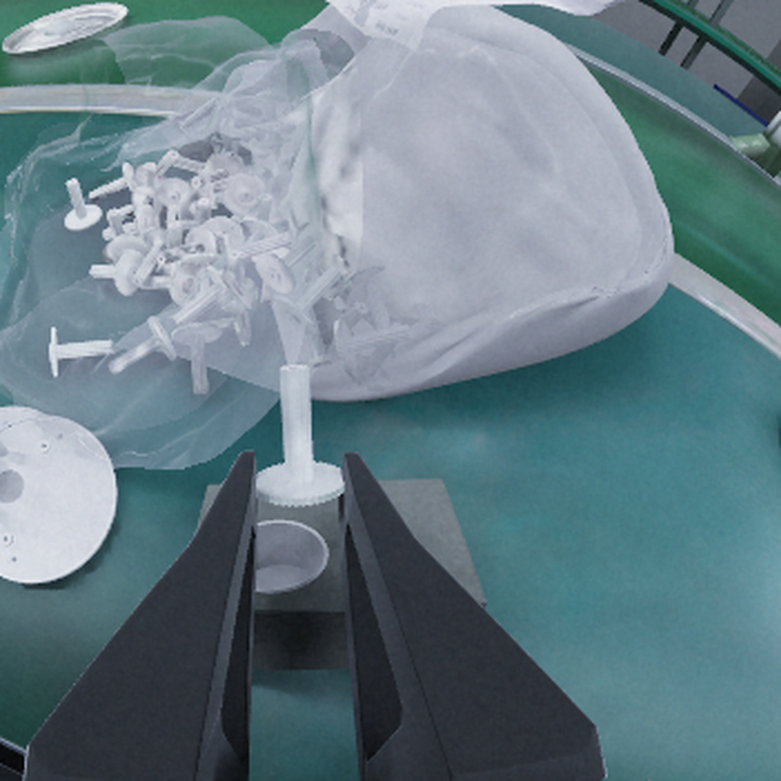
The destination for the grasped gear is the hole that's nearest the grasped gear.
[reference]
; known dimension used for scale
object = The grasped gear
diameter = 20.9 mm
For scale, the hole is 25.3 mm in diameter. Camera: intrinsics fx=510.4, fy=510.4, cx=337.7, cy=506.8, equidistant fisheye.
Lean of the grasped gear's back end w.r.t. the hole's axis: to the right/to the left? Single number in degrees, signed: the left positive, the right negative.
0

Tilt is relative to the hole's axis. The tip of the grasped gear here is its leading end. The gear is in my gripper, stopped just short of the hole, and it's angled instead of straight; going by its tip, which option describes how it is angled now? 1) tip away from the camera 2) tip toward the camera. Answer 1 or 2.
2

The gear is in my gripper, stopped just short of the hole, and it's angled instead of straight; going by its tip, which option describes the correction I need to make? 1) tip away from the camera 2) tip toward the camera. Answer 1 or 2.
1

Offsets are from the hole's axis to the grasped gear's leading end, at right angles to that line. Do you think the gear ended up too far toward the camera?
Yes

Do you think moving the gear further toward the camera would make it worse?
Yes

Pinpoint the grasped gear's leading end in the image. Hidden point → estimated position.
[300, 490]

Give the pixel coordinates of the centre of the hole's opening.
[275, 553]

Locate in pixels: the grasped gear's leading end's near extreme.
[303, 512]

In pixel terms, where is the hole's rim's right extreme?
[323, 550]

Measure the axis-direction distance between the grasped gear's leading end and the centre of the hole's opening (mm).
23.8

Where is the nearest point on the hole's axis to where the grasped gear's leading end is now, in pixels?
[268, 477]

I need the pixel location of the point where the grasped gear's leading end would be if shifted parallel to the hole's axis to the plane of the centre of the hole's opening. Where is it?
[303, 568]
